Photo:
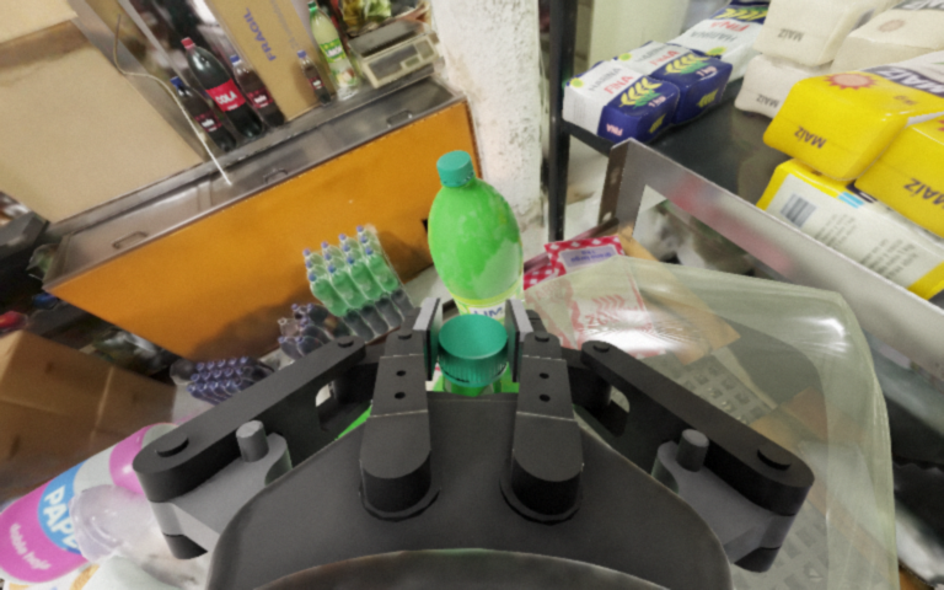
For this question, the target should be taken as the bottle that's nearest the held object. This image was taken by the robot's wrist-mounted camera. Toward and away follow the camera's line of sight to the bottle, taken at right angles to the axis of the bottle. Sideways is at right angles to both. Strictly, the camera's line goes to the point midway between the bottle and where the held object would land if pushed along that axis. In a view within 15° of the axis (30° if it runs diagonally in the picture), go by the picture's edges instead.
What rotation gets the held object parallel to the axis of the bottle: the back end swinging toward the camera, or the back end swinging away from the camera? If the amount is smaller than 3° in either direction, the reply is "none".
Toward

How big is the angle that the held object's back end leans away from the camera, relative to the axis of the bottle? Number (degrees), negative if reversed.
13

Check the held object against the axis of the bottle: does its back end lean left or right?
Right

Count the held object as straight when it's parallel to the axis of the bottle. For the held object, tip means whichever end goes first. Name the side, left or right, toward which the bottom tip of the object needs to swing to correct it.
right

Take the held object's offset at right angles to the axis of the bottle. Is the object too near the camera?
Yes

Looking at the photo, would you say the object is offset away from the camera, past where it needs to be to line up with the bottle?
No

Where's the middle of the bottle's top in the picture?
(465, 377)

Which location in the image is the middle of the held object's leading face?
(472, 360)

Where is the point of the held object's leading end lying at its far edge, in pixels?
(459, 339)

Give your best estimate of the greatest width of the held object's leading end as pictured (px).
68 px

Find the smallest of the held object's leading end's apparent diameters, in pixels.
50 px

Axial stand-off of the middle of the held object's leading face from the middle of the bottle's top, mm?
18.7 mm

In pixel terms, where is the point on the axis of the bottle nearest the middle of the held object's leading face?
(457, 361)

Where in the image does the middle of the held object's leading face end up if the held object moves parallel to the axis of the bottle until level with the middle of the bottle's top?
(480, 376)
